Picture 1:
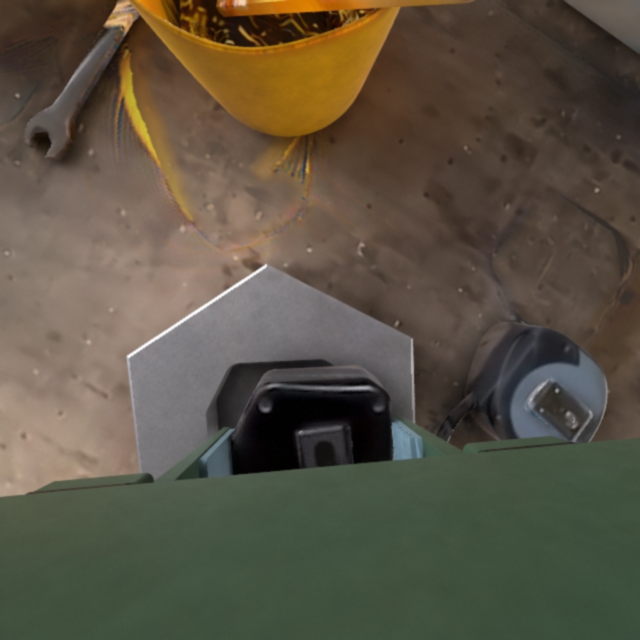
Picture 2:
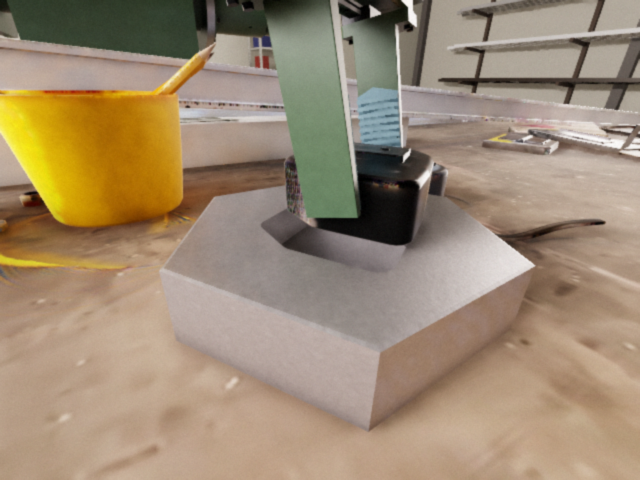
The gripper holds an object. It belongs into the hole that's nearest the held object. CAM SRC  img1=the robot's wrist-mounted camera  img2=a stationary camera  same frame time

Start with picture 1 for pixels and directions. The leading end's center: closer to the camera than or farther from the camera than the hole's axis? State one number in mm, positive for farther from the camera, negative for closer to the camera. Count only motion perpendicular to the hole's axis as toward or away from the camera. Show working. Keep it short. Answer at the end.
Picture 1: leading end at (312, 431), hole at (277, 426)
Picture 2: leading end at (359, 209), hole at (341, 223)
Let g be the gap along the axis, d the offset away from picture 1's camera, and s the offset to the right in picture 1
s ≈ 18.4 mm
In picture 1 it looks -0.7 mm out along the axis: 0.41 g + 0.91 d - 0.11 s = -0.7
In picture 2 it looks 8.1 mm out along the axis: 0.92 g - 0.19 d + 0.35 s = 8.1
Solving: g = 1.9 mm, d = 0.6 mm
So: +0.6
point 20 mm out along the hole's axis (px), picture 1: (274, 444)
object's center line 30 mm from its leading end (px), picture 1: (314, 460)
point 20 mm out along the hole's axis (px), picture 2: (343, 185)
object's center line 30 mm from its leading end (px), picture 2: (363, 154)
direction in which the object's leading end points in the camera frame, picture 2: [-0.01, 0.89, 0.45]
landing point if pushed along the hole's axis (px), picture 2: (358, 212)
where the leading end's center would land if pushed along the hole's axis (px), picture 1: (312, 429)
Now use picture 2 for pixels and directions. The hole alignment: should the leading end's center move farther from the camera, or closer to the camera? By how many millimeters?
closer, 16.1 mm
